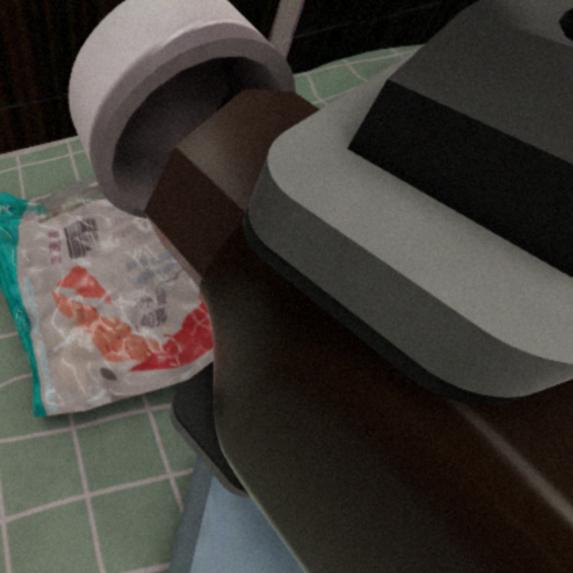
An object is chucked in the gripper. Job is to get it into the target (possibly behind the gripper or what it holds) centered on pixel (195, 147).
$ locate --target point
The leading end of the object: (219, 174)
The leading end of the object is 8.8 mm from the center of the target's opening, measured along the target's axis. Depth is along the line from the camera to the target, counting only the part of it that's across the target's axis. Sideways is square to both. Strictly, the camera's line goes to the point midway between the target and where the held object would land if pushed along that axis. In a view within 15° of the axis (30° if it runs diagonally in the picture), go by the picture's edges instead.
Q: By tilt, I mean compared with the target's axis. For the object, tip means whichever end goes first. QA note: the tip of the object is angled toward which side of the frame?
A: Left

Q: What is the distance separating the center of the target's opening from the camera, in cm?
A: 8.3 cm

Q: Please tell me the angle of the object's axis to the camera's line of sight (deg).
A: 61°

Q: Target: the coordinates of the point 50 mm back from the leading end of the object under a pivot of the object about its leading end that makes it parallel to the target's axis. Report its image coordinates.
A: (420, 475)

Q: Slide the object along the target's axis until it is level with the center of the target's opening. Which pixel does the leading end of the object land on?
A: (198, 142)
